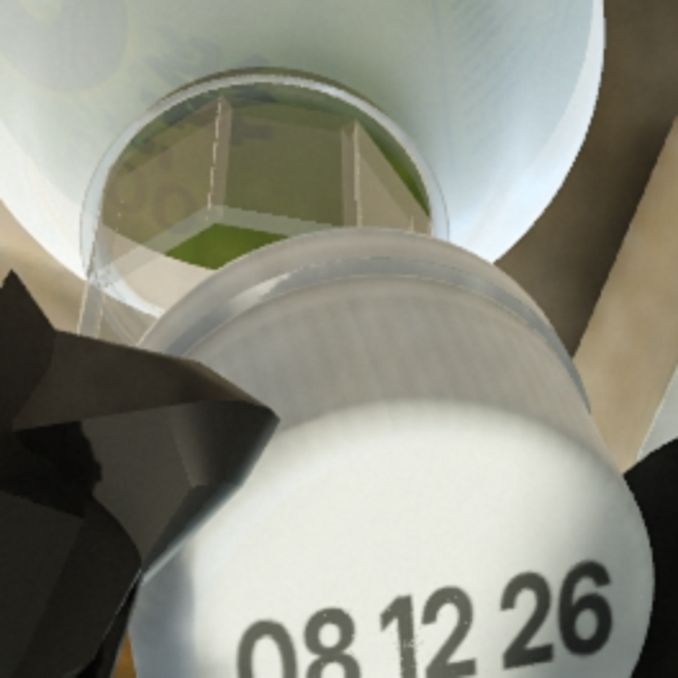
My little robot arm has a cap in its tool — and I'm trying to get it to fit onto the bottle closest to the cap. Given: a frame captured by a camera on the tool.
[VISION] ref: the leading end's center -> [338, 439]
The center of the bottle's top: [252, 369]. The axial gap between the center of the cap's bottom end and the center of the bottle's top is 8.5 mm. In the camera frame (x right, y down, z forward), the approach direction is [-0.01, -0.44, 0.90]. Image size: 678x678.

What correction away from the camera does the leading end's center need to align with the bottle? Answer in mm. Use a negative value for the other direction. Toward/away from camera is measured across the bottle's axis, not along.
0.3
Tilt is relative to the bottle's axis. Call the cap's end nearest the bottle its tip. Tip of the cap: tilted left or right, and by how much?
Left by 10.2°
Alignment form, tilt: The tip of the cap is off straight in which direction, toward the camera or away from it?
The tip is off straight by 2.9° away from the camera.
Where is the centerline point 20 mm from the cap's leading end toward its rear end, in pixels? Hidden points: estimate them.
[404, 630]
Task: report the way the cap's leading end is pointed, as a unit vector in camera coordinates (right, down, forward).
[-0.19, -0.39, 0.90]
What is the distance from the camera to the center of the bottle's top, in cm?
13.6 cm
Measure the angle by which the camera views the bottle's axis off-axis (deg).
33.6°
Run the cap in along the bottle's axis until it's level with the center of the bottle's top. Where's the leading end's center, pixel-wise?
[336, 368]
